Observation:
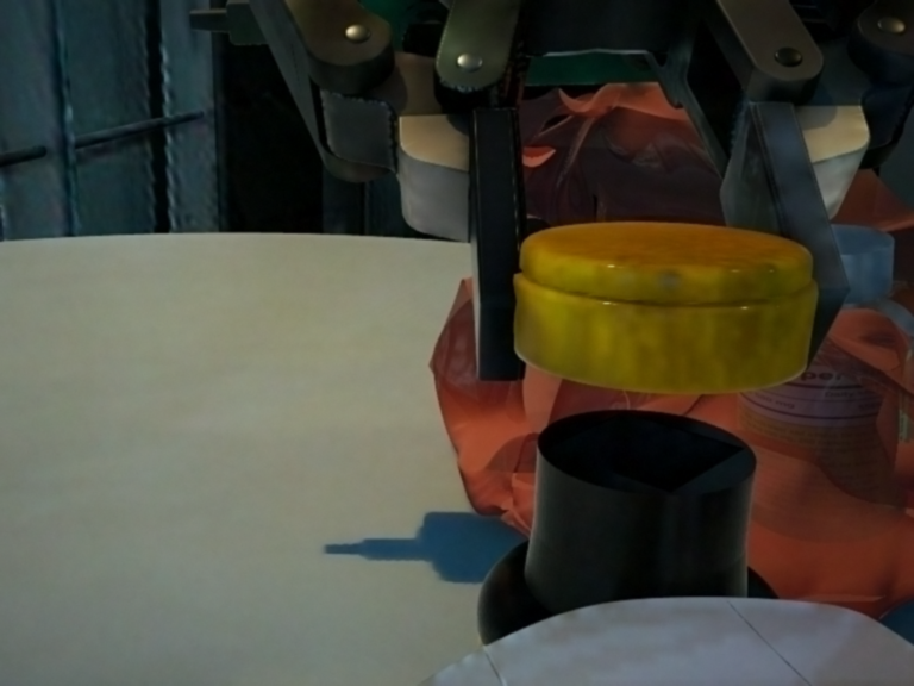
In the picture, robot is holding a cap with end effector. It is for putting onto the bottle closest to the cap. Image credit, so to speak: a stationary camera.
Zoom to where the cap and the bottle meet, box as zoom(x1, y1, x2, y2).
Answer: zoom(434, 140, 914, 620)
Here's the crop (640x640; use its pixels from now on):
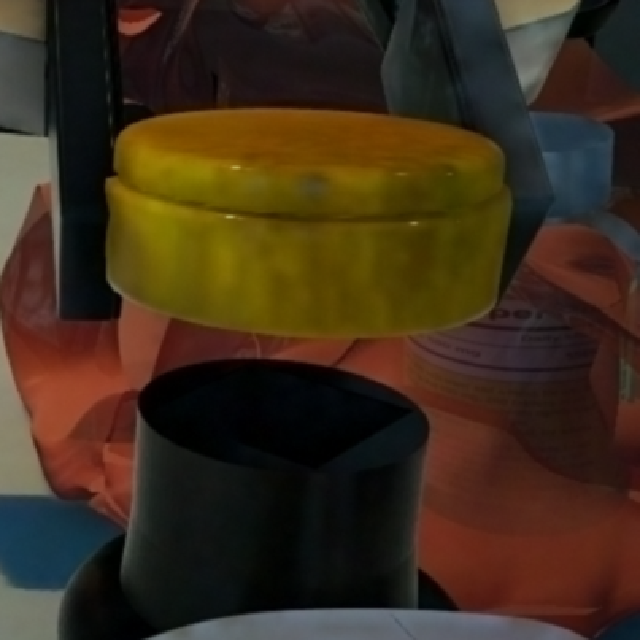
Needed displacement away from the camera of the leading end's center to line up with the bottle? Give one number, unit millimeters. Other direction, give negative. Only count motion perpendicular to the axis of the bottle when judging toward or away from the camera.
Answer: 2.2
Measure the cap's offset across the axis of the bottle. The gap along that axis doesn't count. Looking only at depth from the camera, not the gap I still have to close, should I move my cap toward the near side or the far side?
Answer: Toward the far side.
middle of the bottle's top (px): (281, 409)
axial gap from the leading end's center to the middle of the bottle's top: 15.8 mm
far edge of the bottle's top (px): (285, 358)
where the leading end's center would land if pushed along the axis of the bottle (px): (285, 417)
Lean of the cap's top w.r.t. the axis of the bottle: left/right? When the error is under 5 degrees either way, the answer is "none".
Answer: none
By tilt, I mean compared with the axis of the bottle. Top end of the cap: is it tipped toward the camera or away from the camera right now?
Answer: away
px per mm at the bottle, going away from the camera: 3.6
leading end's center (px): (296, 279)
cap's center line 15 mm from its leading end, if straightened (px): (308, 138)
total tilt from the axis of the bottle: 2 degrees
